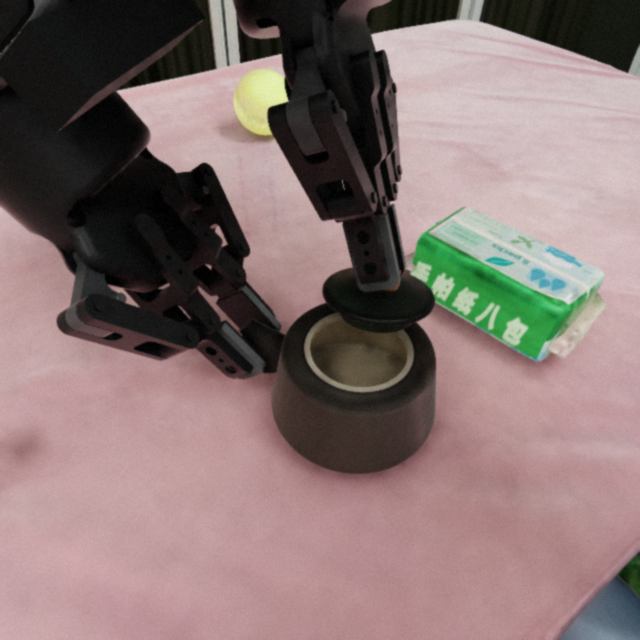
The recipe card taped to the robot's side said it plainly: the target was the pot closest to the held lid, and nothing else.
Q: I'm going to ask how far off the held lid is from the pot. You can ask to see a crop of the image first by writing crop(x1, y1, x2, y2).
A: crop(280, 210, 520, 450)
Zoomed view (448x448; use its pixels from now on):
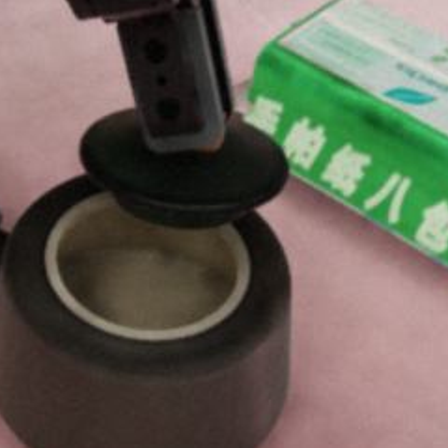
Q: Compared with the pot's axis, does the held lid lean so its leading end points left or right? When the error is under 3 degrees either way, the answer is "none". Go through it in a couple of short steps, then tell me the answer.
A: Leading end at (178, 190)
10 mm back along its center line: (182, 161)
If it were straight, that would be at (182, 165)
The difference has a component of 0.3 px right
At about 3.48 px/mm, that's 0.3 / 3.48 = 0.1 mm
Its top leans asin(0.1 / 10) = 1° that way, so its leading end points left
Answer: none
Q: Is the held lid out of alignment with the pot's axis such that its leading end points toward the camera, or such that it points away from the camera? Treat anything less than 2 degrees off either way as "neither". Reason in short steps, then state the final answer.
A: If it were straight, the held lid would be seen about 46° from end-on
It's seen about 59° from end-on
Its top leans 59 - 46 = 13° away from the camera, so its leading end points toward the camera
Answer: toward
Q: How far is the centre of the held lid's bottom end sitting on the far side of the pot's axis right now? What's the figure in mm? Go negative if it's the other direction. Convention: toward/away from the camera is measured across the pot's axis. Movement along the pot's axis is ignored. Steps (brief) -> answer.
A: Leading end at (178, 190), pot at (147, 257)
Gap along the axis ≈ 13.8 mm
Pushed straight in, it lands at (174, 223)
Its miss has a component of 37.4 px away from the camera
Scale that way ≈ 2.42 px/mm
Offset = 37.4 / 2.42 = 15.5 mm
Answer: 15.5
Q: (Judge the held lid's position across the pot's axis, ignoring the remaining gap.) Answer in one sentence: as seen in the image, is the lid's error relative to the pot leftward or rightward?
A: Its error is rightward.
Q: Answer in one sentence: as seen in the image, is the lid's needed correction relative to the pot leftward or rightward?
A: Its needed correction is leftward.
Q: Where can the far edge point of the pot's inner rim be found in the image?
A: (155, 194)
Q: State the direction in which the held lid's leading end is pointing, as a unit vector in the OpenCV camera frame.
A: [-0.06, 0.84, 0.54]
